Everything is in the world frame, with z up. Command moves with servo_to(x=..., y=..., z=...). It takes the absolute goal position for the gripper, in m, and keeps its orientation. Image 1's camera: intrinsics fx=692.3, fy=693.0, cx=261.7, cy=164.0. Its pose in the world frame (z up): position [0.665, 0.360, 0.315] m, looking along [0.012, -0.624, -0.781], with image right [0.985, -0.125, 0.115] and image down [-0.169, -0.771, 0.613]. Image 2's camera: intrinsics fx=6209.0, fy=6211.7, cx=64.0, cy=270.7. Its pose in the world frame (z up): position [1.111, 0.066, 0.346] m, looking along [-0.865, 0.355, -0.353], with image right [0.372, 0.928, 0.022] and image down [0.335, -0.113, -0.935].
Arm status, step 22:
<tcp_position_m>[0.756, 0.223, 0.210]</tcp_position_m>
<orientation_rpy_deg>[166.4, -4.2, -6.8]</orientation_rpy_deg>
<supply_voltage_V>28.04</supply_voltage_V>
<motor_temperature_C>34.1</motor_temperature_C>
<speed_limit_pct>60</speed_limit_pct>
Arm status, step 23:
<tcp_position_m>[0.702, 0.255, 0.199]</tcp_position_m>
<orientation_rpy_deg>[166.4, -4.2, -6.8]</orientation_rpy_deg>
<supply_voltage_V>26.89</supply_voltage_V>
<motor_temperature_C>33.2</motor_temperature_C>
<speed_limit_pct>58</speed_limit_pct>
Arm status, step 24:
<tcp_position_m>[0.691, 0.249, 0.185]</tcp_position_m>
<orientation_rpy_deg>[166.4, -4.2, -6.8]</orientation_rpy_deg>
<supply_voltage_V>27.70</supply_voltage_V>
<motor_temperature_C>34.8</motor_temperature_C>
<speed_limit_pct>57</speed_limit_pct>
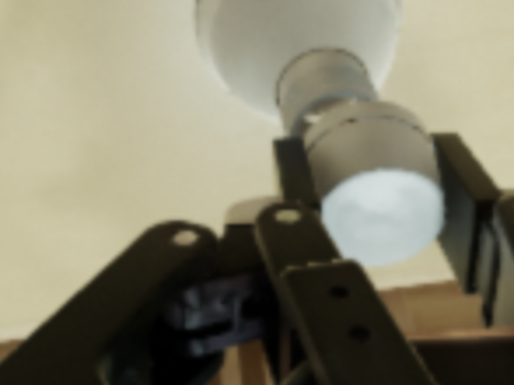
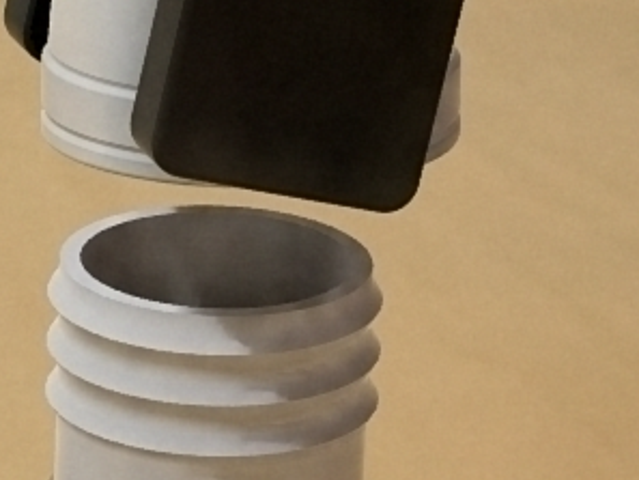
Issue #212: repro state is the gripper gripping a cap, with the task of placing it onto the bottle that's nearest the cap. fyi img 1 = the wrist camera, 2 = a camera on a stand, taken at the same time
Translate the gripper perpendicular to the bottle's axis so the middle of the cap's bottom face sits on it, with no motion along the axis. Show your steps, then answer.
Now at [0.691, 0.249, 0.185]
Move by [-0.004, -0.001, 0.000]
x: 0.691 - 0.004 = 0.687
y: 0.249 - 0.001 = 0.248
z: 0.185 + 0.000 = 0.185
=> servo_to(x=0.687, y=0.248, z=0.185)
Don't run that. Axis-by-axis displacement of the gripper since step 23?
[-0.011, -0.006, -0.014]
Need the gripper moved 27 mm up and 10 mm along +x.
servo_to(x=0.701, y=0.249, z=0.212)
